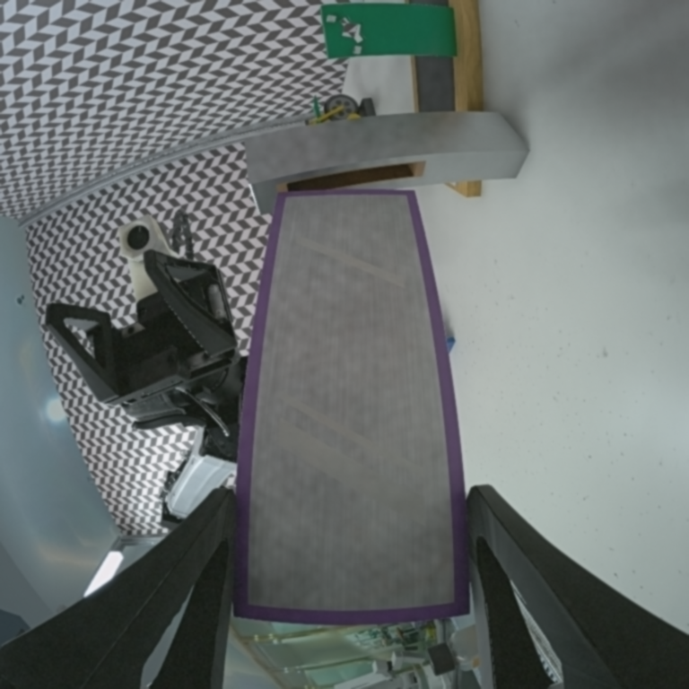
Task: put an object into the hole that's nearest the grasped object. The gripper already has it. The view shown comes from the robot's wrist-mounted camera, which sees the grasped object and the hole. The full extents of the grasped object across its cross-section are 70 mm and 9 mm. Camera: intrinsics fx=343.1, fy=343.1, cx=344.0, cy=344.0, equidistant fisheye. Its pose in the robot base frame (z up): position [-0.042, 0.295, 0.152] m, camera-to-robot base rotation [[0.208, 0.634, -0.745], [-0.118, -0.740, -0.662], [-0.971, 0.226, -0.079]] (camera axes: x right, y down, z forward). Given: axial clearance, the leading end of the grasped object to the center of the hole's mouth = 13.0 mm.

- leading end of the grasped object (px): [346, 195]
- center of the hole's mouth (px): [353, 178]
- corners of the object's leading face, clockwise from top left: [277, 192], [414, 189], [412, 203], [280, 205]
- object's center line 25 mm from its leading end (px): [346, 227]
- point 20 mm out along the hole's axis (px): [363, 203]
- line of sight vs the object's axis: 37°
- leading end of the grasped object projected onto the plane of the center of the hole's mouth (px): [340, 179]
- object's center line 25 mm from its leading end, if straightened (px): [359, 232]
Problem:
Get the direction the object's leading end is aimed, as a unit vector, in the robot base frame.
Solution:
[-0.91, 0.33, -0.23]
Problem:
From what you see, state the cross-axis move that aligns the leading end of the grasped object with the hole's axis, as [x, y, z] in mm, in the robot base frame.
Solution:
[-0.2, -0.4, -7.4]
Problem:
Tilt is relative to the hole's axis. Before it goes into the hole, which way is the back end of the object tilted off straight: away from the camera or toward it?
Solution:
The back end is tilted 13° toward the camera.
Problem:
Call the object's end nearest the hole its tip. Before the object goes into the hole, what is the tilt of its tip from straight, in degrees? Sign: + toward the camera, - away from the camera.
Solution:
-13°
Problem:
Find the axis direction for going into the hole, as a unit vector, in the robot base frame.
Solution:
[-0.87, 0.50, 0.00]
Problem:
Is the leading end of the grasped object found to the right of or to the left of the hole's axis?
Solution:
left
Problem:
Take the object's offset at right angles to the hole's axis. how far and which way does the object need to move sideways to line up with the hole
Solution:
7.0 mm right
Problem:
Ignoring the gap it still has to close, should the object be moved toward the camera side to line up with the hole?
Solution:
No
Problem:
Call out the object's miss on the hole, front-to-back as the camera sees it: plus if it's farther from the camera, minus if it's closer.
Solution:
-2.3 mm
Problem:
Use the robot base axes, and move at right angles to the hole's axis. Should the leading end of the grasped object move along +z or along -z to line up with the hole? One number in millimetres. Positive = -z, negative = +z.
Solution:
7.4
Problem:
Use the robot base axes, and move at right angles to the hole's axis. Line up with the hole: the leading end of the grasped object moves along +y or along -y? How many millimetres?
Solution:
-y, 0.4 mm
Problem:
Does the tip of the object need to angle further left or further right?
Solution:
Further left
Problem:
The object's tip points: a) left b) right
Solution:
b
